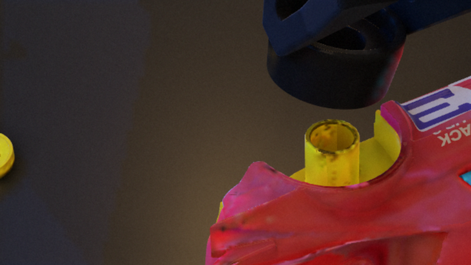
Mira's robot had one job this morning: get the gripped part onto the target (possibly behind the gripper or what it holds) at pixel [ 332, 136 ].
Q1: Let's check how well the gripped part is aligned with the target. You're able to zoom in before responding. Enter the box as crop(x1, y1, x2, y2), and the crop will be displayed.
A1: crop(240, 0, 450, 210)
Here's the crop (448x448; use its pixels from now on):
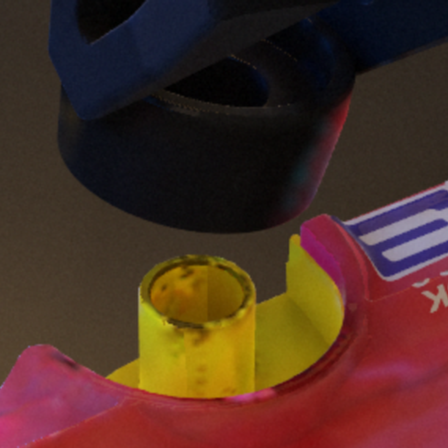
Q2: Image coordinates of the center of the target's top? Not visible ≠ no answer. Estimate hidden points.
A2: (196, 290)
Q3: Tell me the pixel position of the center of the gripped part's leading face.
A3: (187, 159)
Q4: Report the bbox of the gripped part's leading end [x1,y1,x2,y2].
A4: [56, 89, 317, 235]
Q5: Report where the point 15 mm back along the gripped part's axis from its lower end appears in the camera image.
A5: (205, 82)
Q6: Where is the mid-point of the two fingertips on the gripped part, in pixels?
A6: (199, 66)
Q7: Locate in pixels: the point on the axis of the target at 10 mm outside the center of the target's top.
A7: (197, 245)
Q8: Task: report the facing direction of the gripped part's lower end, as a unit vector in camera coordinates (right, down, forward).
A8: [-0.16, 0.81, 0.56]
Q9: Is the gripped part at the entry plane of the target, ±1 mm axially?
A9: no
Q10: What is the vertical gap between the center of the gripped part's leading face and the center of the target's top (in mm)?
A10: 26.2 mm
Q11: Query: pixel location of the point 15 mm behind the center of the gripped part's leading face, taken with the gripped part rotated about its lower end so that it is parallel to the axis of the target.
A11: (187, 86)
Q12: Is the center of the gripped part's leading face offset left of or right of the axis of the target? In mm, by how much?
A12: left, 1.7 mm
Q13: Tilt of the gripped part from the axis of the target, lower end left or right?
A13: left
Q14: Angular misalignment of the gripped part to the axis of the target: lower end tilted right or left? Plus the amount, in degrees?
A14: left, 11.3°
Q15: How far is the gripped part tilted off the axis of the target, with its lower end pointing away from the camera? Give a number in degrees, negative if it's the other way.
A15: -6.2
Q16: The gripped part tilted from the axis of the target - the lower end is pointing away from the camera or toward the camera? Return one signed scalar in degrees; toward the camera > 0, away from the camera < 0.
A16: +6.2
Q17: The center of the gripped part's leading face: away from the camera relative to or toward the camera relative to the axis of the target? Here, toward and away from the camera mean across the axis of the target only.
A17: away
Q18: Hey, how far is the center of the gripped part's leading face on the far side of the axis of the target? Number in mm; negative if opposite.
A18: +2.8
